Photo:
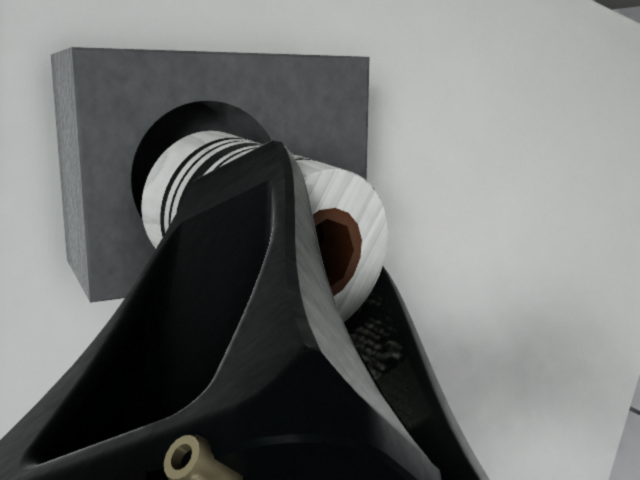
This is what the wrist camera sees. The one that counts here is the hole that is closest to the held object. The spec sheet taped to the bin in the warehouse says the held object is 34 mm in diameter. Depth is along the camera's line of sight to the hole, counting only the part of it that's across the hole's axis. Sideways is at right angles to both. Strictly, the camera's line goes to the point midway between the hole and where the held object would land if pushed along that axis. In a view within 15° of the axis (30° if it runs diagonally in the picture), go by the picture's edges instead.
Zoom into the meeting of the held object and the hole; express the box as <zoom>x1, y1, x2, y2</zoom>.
<zoom>40, 0, 390, 350</zoom>
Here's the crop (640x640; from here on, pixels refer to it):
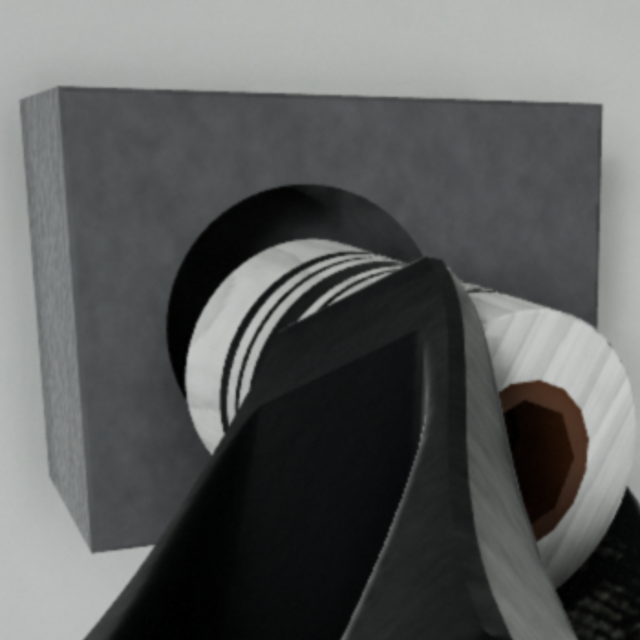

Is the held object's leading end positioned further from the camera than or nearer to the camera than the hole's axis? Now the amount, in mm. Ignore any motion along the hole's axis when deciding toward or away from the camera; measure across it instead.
0.1 mm nearer

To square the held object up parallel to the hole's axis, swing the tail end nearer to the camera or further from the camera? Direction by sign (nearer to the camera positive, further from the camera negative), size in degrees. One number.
13

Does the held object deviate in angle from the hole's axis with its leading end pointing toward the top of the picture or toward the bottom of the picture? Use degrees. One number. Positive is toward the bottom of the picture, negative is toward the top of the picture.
0

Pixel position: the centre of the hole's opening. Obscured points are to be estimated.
(309, 327)

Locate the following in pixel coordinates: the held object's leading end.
(305, 366)

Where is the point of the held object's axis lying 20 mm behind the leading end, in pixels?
(386, 405)

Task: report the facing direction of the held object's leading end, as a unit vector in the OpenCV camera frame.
[-0.62, -0.28, 0.74]

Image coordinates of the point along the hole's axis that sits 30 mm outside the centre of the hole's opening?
(390, 360)

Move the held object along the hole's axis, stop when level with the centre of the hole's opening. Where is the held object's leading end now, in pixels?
(294, 360)
